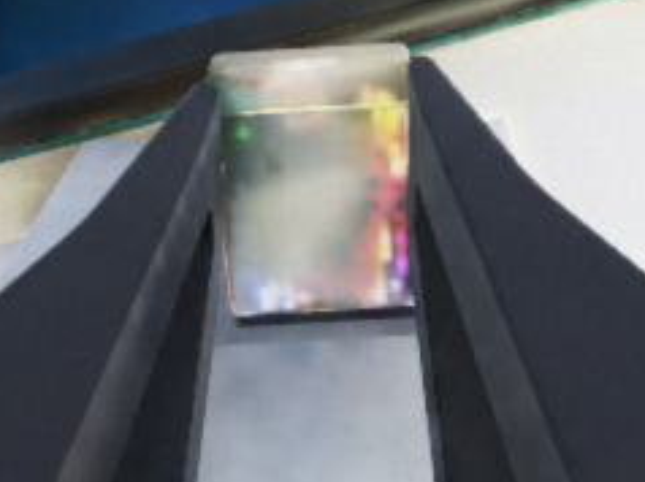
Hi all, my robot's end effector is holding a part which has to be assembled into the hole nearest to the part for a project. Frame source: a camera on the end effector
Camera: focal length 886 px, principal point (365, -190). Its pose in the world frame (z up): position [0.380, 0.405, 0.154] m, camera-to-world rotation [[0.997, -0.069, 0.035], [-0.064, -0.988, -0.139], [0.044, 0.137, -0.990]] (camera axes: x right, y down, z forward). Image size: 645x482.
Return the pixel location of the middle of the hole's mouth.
(328, 305)

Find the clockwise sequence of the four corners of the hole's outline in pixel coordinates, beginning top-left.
(233, 295), (424, 284), (427, 316), (226, 327)

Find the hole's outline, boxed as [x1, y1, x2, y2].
[226, 284, 427, 327]

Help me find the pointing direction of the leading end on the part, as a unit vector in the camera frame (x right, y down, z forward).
[0.06, 0.99, 0.16]

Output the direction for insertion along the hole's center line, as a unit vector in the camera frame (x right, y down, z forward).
[0.06, 0.99, 0.14]

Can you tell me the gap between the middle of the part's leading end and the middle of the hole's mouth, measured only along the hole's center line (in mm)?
1.9

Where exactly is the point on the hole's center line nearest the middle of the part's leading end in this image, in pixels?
(327, 292)

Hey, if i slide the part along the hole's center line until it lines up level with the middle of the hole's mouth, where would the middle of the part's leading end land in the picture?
(327, 315)

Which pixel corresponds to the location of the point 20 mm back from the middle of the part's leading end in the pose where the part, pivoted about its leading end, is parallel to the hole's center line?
(315, 154)

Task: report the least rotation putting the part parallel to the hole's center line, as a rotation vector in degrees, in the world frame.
[-1, 0, 0]

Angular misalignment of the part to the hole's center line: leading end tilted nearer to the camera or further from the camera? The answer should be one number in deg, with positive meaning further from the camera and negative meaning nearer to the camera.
1

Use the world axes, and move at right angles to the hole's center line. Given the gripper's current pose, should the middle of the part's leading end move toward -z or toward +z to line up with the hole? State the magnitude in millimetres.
1.8 mm -z

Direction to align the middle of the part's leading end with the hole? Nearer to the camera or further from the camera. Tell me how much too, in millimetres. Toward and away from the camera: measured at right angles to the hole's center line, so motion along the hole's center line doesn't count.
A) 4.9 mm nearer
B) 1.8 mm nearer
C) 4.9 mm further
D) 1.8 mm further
D

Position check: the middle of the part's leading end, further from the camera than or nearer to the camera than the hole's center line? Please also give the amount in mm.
1.8 mm nearer

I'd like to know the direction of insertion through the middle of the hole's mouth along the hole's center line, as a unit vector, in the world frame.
[0.00, -1.00, 0.00]

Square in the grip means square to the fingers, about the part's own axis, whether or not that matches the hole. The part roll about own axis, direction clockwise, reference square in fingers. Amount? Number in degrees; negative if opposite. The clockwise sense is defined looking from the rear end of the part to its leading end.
2

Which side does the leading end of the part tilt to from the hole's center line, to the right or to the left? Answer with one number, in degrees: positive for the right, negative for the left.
0

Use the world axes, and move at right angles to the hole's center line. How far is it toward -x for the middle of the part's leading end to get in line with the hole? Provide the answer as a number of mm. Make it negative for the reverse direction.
0.0
